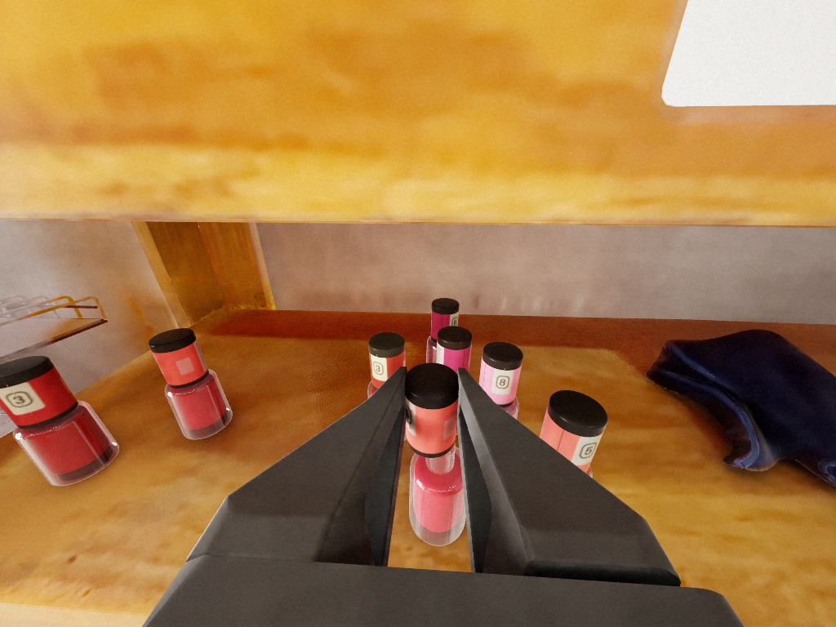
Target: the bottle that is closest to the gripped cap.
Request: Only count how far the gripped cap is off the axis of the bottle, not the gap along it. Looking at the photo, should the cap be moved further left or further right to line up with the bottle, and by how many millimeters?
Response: Further right, 4.7 mm
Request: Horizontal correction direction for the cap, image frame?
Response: right
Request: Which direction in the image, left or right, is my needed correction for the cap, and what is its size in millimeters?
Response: Right, 4.7 mm
